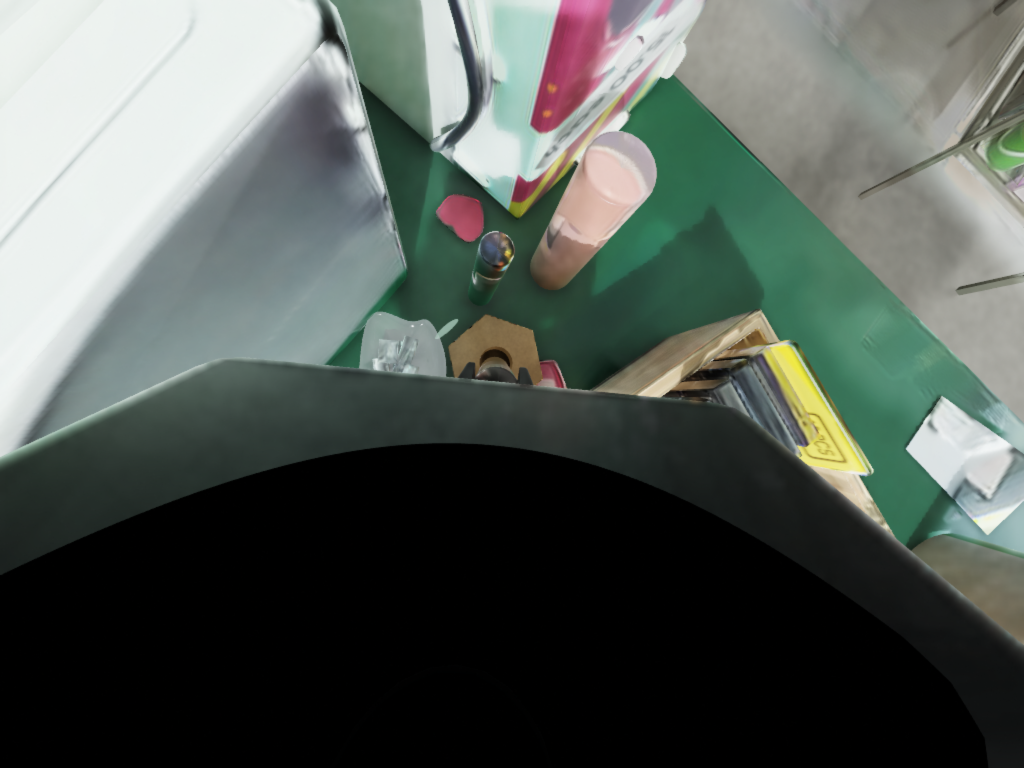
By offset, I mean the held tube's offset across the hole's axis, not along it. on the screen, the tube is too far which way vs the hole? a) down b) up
a
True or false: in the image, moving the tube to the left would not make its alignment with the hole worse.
False
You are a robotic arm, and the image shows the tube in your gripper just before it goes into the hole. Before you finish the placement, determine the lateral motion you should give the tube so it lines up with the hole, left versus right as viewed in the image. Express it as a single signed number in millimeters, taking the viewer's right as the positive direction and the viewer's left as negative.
+2 mm
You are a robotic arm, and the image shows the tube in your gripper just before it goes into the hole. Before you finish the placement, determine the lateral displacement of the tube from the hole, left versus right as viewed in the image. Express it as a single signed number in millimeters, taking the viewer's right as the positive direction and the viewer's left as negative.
-2 mm
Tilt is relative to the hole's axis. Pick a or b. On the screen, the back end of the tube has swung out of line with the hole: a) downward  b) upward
a
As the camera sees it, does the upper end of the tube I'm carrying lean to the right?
No
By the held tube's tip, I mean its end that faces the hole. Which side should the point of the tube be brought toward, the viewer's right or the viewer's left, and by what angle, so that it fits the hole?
The viewer's left, 4°
